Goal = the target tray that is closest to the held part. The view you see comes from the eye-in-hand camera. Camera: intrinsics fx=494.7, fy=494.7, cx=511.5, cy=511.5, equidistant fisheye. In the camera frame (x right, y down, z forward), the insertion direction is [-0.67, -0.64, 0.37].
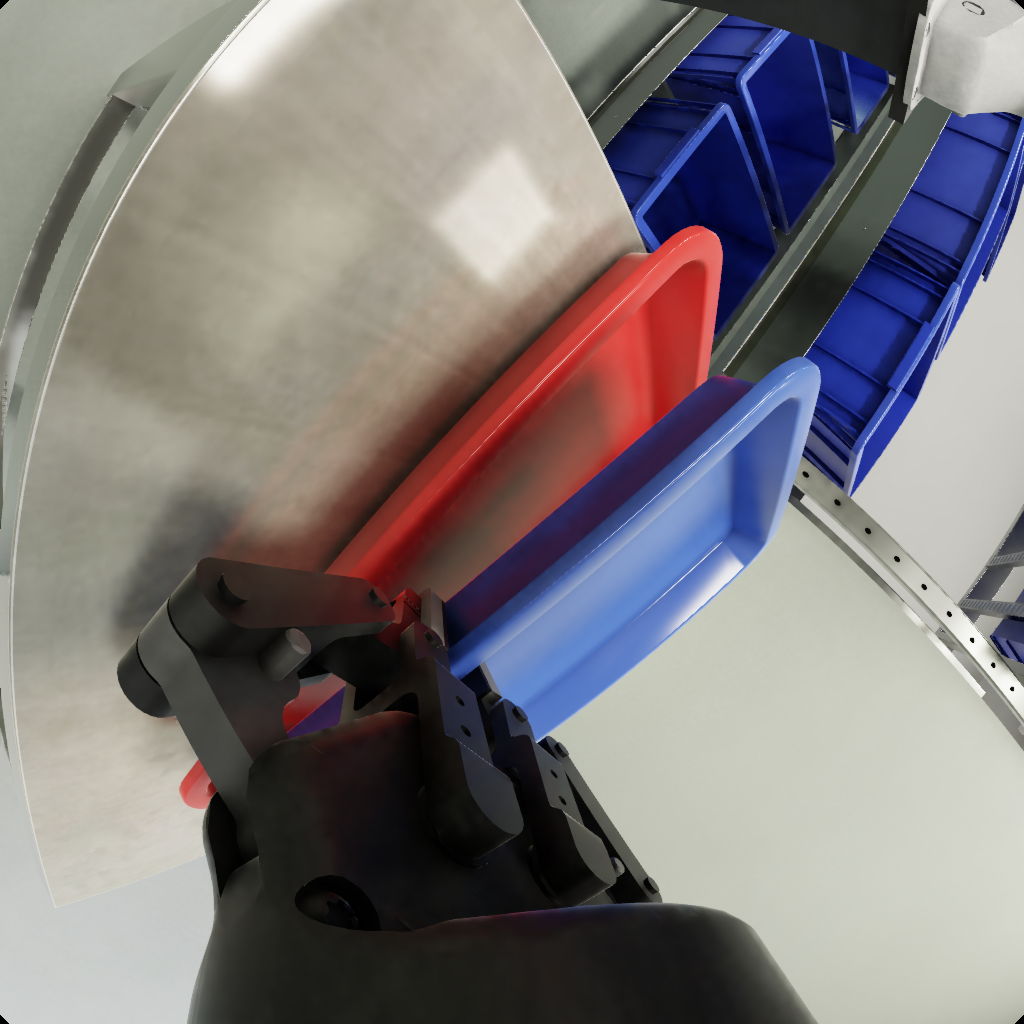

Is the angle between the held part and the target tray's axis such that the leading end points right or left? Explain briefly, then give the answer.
Leading end at [544, 631]
20 mm back along its center line: [567, 662]
If it were straight, that would be at [571, 659]
The difference has a component of 5.1 px left
At about 1.97 px/mm, that's 5.1 / 1.97 = 2.6 mm
Its tail end leans asin(2.6 / 20) = 7° that way, so its leading end points right
Answer: Right
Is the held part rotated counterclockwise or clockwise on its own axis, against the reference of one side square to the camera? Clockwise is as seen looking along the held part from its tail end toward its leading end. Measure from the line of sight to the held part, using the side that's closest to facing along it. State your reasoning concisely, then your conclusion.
Across its leading end, its midline runs from [374, 761] to [730, 468]
Square to the camera, that would run from [352, 763] to [727, 486]
So it's rolled about 10° counterclockwise
Answer: Counterclockwise
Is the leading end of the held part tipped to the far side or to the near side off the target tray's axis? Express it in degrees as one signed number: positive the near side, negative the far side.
-7
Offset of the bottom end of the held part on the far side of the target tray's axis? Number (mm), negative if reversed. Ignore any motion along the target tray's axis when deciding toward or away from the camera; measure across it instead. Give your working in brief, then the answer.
Leading end at [544, 631], target tray at [506, 597]
Gap along the axis ≈ 30.6 mm
Pushed straight in, it lands at [505, 591]
Its miss has a component of 5.3 px to the near side
Scale that way ≈ 0.49 px/mm
Offset = 5.3 / 0.49 = 10.8 mm
Answer: -10.8
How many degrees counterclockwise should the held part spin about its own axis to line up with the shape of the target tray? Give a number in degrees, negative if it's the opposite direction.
+1
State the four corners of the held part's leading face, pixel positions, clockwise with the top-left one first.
[229, 775], [735, 341], [723, 530], [455, 748]
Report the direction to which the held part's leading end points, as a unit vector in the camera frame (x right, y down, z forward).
[-0.55, -0.68, 0.49]
